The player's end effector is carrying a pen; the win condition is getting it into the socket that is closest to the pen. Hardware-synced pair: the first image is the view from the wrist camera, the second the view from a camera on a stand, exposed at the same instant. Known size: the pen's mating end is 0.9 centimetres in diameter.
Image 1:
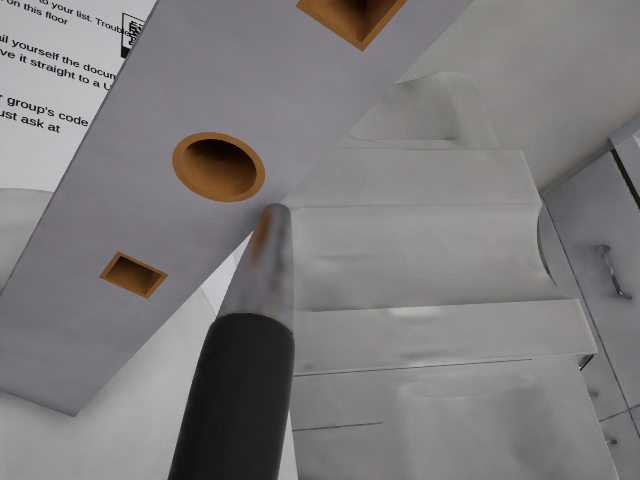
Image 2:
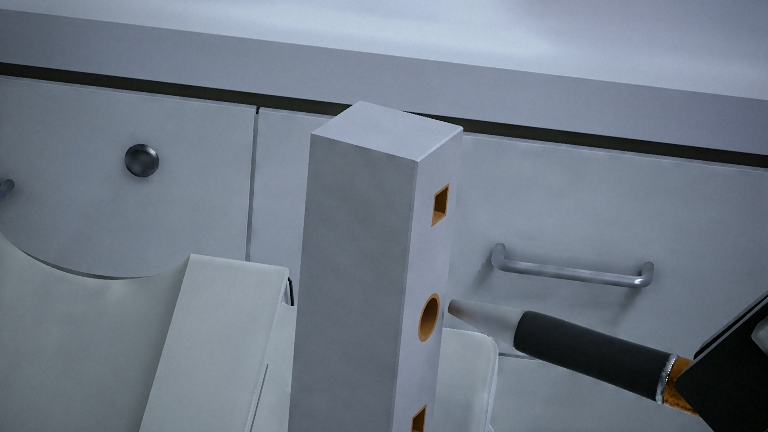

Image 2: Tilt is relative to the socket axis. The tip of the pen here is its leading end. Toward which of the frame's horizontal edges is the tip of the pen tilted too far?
Toward the top edge

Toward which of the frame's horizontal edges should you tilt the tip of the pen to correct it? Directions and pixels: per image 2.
Toward the bottom edge

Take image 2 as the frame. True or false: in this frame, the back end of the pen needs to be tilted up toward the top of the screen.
True

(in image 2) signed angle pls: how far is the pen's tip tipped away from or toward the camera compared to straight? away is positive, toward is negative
-3.6°

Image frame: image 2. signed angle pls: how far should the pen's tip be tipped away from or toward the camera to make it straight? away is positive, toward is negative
+3.6°

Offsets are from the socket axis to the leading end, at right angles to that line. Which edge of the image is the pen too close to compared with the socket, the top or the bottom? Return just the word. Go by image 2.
top

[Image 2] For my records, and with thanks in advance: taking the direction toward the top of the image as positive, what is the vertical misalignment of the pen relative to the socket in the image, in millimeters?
+4.0 mm

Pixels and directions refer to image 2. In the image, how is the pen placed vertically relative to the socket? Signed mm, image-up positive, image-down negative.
+4.0 mm

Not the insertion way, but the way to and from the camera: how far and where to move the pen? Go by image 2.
8.4 mm closer to the camera

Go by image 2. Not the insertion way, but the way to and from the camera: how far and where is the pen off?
8.4 mm too far from the camera
